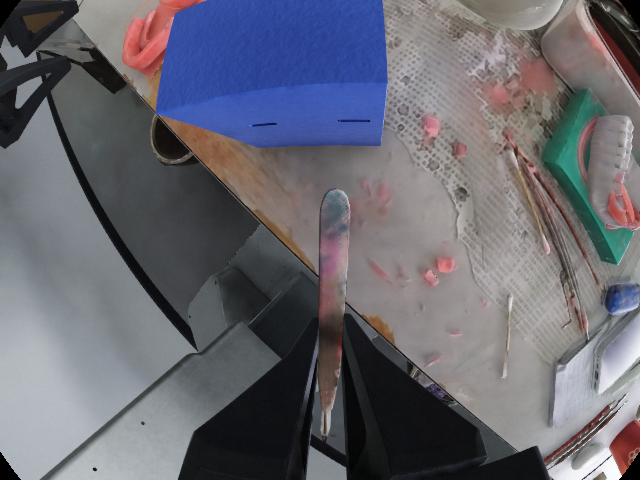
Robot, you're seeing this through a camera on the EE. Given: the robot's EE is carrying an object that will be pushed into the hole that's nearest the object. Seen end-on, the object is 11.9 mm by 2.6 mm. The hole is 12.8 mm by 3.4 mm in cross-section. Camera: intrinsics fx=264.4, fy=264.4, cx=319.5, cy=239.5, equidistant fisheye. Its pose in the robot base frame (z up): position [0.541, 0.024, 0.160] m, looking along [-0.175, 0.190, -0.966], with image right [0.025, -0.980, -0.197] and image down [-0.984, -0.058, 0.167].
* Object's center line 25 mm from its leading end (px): [333, 252]
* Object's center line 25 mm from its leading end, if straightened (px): [333, 251]

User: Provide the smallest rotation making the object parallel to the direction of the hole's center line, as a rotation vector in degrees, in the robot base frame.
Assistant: [0, -2, 0]
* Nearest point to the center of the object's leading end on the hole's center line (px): [352, 188]
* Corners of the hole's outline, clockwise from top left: [337, 119], [370, 119], [370, 122], [338, 121]
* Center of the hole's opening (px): [354, 120]
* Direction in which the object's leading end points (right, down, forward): [0.03, -0.99, -0.14]
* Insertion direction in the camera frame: [0.02, -0.98, -0.17]
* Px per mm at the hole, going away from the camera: 0.7
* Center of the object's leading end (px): [335, 188]

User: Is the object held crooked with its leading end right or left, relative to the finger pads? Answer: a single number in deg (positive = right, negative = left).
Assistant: 0

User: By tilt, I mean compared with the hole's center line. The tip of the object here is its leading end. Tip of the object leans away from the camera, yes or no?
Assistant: Yes

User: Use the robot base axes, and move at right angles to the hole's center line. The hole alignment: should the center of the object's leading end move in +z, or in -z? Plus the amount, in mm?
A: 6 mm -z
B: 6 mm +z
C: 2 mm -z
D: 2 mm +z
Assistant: C
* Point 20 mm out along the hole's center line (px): [353, 169]
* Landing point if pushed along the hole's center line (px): [337, 119]

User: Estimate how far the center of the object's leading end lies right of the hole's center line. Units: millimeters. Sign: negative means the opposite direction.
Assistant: -7

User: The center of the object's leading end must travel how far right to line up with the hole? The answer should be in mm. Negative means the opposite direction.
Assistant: 7

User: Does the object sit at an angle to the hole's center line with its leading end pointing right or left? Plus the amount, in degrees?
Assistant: 0°

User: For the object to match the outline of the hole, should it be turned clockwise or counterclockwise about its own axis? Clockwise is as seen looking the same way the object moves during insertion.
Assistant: Counterclockwise
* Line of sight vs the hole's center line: 74°
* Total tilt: 2°
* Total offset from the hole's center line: 7 mm
